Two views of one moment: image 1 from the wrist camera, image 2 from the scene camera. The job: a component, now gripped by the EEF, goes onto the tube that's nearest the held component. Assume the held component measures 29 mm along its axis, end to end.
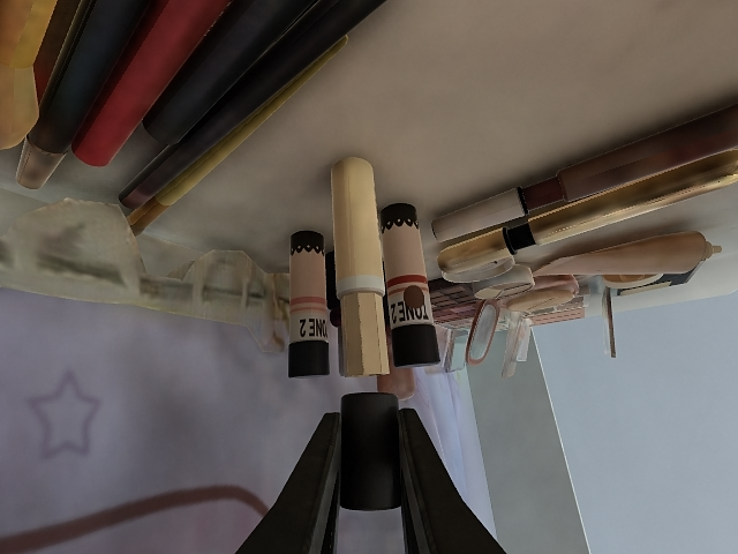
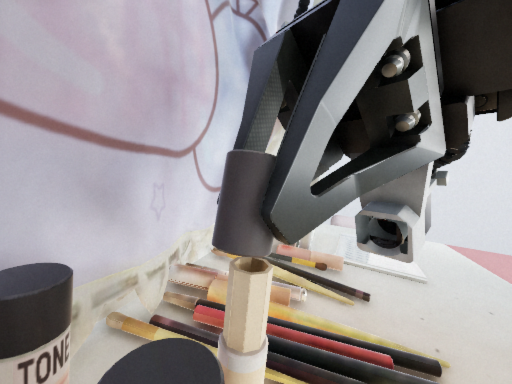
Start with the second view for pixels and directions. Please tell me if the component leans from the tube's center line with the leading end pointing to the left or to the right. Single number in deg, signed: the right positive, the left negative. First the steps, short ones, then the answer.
Leading end at [241, 249]
20 mm back along its center line: [251, 185]
If it were straight, that would be at [247, 184]
The difference has a component of 3.9 px to the right
At about 3.27 px/mm, that's 3.9 / 3.27 = 1.2 mm
Its back end leans asin(1.2 / 20) = 3° that way, so its leading end points to the left
Final answer: -3
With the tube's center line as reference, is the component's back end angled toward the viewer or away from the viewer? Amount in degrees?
Away, 8 deg
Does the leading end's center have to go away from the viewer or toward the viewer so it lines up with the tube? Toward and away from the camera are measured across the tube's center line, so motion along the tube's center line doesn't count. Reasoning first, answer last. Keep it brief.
The second view: leading end at [241, 249], tube at [251, 264]
The first view: leading end at [369, 395], tube at [367, 375]
Let g be the gap along the axis, d the offset away from the second view's camera, and s the offset to the right in the second view
s ≈ -3.8 mm
In the second view it looks 4.2 mm out along the axis: 0.92 g + 0.4 d + 0.01 s = 4.2
In the first view it looks 0.3 mm across the axis (right is positive): -0.78 d + 0.63 s = 0.3
Solving: g = 6.1 mm, d = -3.5 mm
Final answer: Away
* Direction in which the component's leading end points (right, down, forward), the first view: [-0.01, -0.89, 0.46]
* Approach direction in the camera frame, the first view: [-0.08, -0.94, 0.34]
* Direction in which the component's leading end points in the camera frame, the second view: [-0.16, 0.99, -0.03]
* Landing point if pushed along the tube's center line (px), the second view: [239, 267]
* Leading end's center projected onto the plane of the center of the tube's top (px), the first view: [368, 376]
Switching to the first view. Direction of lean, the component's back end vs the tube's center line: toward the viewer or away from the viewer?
Toward
